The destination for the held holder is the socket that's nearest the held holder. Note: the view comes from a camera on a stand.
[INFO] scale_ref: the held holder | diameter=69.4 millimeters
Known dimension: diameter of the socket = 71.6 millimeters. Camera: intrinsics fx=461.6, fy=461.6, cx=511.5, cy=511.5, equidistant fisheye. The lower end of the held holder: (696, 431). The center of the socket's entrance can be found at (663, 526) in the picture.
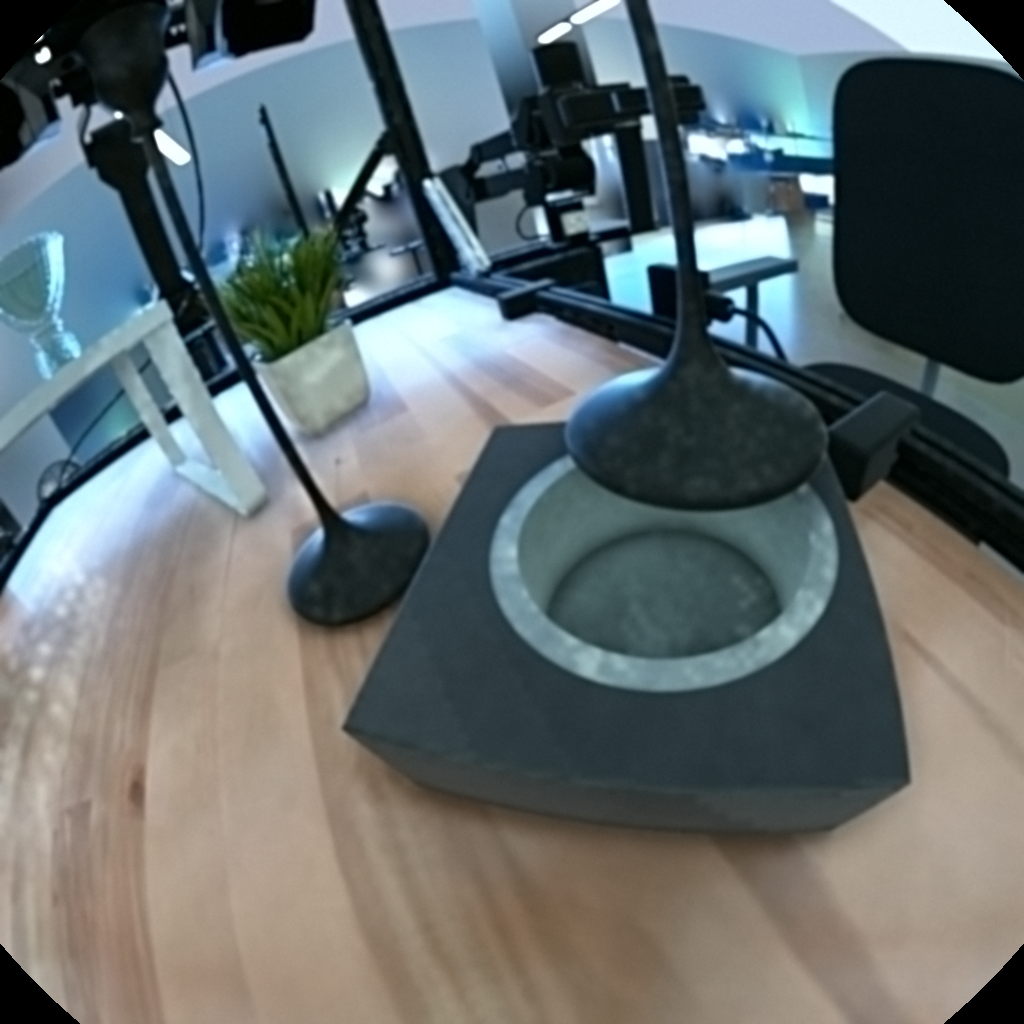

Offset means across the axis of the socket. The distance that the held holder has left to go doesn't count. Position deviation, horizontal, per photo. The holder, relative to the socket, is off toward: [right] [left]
Right
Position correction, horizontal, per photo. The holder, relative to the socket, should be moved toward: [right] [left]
Left
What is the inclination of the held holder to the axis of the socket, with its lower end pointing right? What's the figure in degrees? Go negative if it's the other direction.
-1
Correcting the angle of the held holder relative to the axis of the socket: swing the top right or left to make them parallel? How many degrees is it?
1° left
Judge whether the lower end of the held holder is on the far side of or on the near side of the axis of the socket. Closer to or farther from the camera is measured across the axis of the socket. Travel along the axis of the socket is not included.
far side
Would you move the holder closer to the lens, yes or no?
Yes
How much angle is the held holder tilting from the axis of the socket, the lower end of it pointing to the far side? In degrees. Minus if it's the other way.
-3
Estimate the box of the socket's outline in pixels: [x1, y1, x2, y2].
[516, 442, 810, 659]
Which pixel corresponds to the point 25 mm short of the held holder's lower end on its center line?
(693, 340)
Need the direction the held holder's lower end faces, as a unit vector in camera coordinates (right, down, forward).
[0.21, 0.78, 0.59]
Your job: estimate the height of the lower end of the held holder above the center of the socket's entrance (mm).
10.6
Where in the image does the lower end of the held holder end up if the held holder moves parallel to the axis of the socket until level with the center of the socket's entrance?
(696, 463)
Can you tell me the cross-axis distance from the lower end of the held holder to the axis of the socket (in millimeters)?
26.6
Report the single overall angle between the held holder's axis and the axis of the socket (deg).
3
